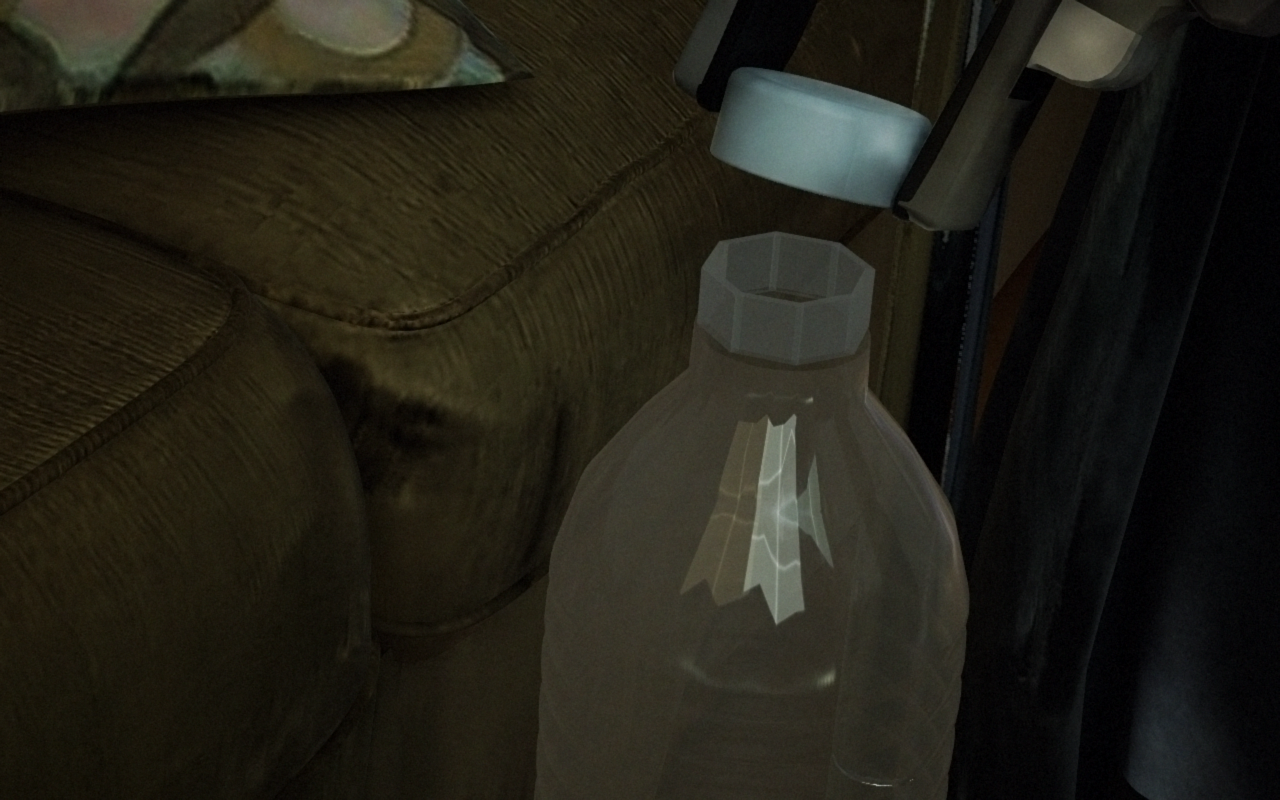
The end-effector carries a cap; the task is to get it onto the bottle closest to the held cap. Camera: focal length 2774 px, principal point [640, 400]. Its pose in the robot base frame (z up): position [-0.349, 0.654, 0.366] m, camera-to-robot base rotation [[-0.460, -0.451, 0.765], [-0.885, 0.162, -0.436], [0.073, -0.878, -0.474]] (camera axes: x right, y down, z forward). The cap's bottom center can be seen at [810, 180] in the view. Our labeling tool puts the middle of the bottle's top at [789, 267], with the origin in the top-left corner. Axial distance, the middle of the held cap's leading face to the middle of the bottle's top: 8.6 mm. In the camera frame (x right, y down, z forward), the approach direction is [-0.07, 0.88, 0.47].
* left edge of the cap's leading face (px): [708, 153]
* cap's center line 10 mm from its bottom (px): [828, 112]
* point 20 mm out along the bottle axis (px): [803, 136]
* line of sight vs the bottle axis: 64.7 degrees
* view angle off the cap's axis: 83.3 degrees
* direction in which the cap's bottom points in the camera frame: [-0.25, 0.95, 0.21]
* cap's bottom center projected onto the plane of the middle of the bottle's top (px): [804, 234]
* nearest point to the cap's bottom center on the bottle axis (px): [795, 212]
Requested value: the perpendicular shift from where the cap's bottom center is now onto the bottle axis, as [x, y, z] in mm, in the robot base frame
[-8.9, 7.7, 0.0]
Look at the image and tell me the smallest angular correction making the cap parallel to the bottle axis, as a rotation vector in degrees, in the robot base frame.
[-16, -9, 0]
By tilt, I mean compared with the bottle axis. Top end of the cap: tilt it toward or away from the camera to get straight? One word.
toward
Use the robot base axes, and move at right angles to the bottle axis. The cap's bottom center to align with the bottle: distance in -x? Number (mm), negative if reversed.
9
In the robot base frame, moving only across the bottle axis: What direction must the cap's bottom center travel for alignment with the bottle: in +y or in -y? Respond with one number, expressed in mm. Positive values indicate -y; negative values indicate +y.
-8
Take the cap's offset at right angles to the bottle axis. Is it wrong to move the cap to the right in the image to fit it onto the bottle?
Yes
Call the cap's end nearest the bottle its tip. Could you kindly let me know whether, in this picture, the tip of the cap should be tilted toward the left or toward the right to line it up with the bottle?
The tip should be tilted toward the right.
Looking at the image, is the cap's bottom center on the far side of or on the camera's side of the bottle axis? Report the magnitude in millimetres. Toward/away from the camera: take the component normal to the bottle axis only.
12 mm to the far side
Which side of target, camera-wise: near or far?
Far.
